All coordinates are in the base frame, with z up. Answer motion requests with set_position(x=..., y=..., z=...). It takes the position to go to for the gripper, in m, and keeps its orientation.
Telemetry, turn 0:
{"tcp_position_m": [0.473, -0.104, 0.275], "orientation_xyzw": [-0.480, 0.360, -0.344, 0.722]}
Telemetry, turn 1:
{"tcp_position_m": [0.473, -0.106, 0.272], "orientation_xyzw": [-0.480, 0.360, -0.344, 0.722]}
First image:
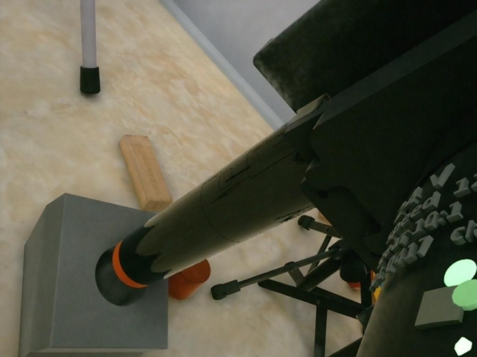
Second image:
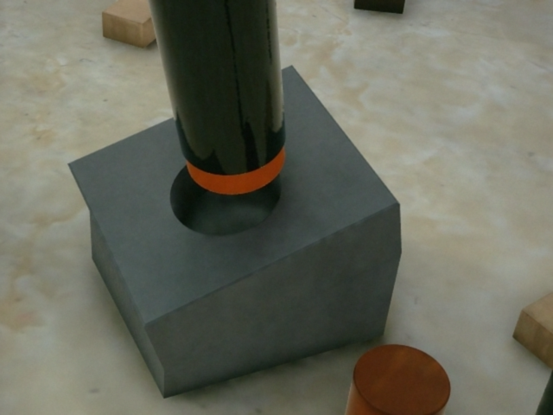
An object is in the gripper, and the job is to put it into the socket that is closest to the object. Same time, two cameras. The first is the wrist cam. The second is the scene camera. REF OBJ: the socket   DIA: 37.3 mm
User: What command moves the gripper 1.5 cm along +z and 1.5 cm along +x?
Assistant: set_position(x=0.488, y=-0.106, z=0.287)
